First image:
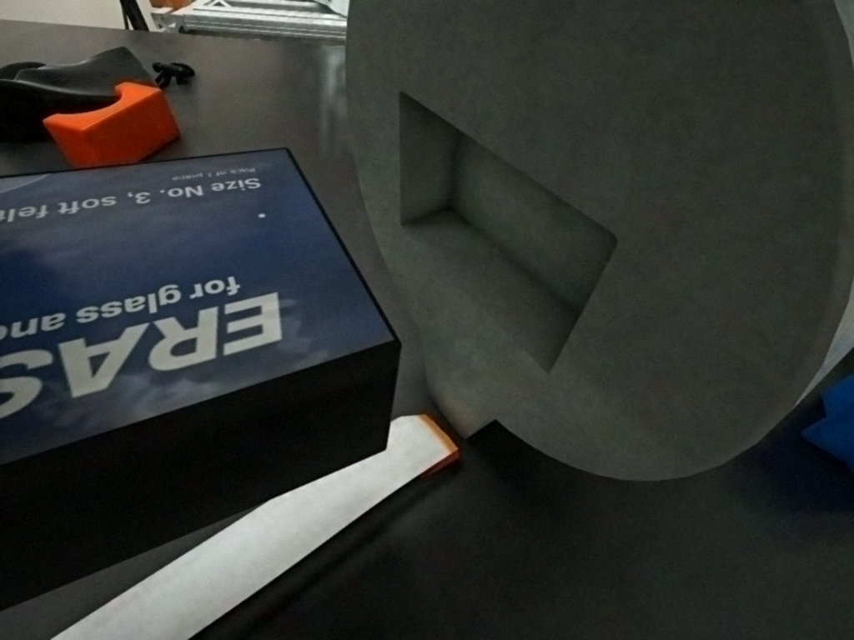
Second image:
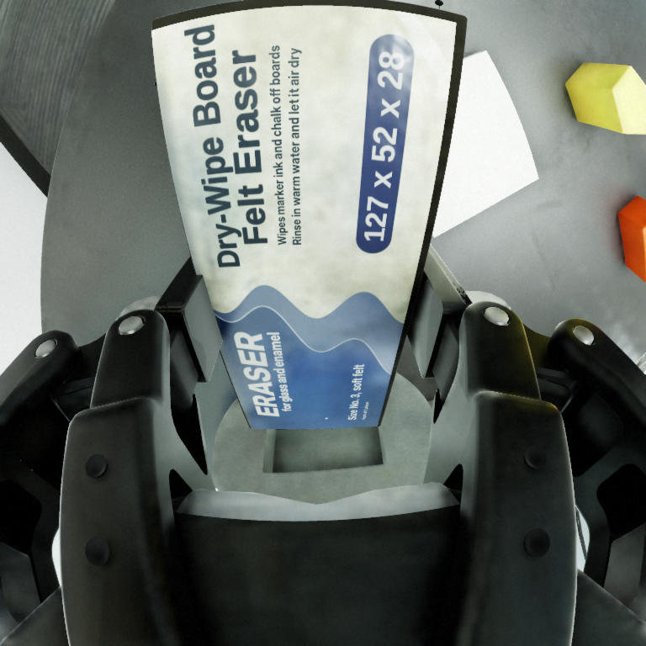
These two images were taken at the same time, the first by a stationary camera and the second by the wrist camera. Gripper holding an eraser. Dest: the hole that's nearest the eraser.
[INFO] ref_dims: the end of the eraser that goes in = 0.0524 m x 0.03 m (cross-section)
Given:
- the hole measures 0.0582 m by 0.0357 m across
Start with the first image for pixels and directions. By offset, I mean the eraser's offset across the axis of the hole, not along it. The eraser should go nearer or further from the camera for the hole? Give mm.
Nearer, 1.0 mm.
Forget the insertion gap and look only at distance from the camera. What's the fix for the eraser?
Move it toward the camera.
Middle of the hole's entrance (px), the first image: (472, 229)
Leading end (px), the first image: (336, 290)
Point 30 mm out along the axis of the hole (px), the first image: (341, 284)
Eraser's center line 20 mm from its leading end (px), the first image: (216, 318)
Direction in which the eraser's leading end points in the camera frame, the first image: [0.88, -0.26, 0.40]
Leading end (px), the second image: (315, 397)
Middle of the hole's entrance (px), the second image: (323, 437)
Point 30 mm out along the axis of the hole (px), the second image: (314, 401)
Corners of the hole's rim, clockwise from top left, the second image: (268, 412), (377, 402), (387, 463), (262, 473)
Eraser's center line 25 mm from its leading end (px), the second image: (314, 360)
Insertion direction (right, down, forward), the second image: [0.12, 0.78, 0.62]
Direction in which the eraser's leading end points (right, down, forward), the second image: [-0.01, 0.71, 0.71]
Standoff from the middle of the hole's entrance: 31.1 mm
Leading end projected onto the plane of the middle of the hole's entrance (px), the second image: (323, 435)
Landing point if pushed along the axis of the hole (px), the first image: (471, 232)
